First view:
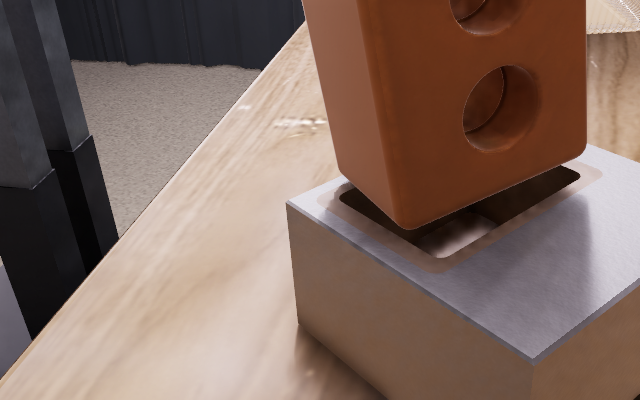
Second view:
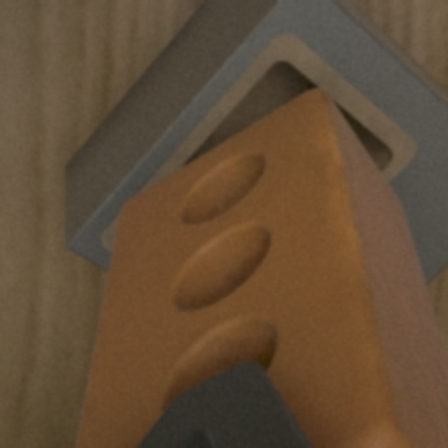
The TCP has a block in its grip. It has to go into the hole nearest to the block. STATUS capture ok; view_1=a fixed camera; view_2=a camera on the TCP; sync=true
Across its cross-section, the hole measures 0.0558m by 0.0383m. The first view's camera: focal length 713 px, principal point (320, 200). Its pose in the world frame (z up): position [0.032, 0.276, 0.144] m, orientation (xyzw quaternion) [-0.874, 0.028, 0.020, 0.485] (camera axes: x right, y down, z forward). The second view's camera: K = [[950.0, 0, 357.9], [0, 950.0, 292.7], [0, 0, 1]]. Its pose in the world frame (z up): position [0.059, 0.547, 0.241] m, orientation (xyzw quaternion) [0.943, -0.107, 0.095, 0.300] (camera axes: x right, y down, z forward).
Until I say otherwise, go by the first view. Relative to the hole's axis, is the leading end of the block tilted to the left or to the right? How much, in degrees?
8° right

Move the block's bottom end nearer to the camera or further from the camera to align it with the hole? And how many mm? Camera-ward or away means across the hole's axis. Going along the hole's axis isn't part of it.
0.5 mm nearer

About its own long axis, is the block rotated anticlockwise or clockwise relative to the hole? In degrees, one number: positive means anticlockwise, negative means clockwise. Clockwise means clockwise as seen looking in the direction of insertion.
-14
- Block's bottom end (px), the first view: (458, 167)
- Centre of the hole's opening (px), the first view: (460, 186)
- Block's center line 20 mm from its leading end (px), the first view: (451, 98)
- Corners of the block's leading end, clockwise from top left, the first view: (340, 176), (500, 111), (588, 157), (406, 237)
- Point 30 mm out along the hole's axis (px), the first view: (465, 81)
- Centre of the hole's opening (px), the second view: (261, 194)
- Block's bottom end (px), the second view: (263, 203)
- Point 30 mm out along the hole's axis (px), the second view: (284, 260)
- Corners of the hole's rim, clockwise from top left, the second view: (280, 55), (398, 154), (245, 313), (121, 234)
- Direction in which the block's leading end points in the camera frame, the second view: [-0.11, -0.57, 0.81]
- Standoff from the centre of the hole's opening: 5.5 mm
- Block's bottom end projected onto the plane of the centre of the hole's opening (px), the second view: (259, 192)
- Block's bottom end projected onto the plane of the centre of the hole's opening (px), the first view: (458, 185)

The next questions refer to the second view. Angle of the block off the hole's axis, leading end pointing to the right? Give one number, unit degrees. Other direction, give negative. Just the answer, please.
+8
